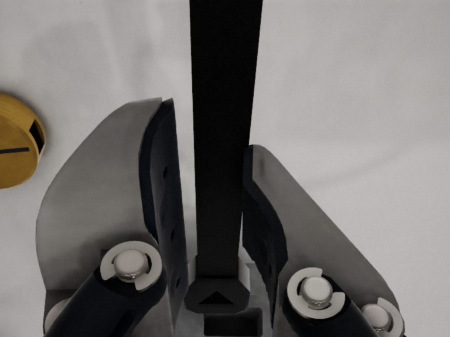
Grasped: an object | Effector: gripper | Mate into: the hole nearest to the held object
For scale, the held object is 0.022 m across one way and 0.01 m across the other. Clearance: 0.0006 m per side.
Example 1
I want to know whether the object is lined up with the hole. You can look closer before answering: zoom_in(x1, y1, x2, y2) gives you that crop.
zoom_in(110, 107, 340, 337)
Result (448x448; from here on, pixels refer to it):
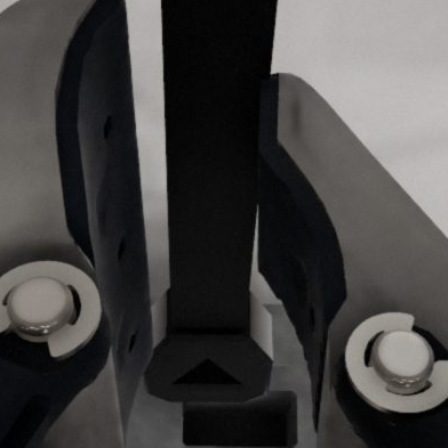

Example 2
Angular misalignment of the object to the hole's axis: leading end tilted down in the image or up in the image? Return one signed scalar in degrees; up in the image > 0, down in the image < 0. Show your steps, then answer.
Leading end at [206, 377]
50 mm back along its center line: [210, 238]
If it were straight, that would be at [213, 302]
The difference has a component of 66.1 px up in the image
At about 6.73 px/mm, that's 66.1 / 6.73 = 9.8 mm
Its back end leans asin(9.8 / 50) = 11° that way, so its leading end points down in the image
Final answer: -11

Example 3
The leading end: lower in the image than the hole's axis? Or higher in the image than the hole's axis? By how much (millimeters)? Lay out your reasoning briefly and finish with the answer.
Leading end at [206, 377], hole at [239, 417]
Gap along the axis ≈ 22.4 mm
Pushed straight in, it lands at [204, 400]
Its miss has a component of 16.8 px up in the image
Scale that way ≈ 5.04 px/mm
Offset = 16.8 / 5.04 = 3.3 mm
Final answer: Higher, 3.3 mm

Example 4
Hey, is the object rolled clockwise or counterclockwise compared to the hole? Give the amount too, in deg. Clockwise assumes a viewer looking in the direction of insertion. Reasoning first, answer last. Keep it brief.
Across its leading end, its midline runs from [160, 377] to [252, 377]
Matched to the hole, that would run from [160, 377] to [252, 378]
So it's rolled about 1° counterclockwise
Final answer: Counterclockwise, 1°

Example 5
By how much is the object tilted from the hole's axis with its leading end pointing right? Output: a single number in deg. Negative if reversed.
0

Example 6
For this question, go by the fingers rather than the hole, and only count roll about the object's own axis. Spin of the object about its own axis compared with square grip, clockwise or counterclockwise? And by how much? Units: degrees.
0°

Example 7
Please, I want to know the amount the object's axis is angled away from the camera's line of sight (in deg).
23°

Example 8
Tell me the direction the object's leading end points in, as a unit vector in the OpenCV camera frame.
[-0.03, 0.60, 0.80]

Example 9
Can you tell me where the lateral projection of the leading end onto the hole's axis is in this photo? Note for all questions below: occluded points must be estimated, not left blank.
[245, 396]
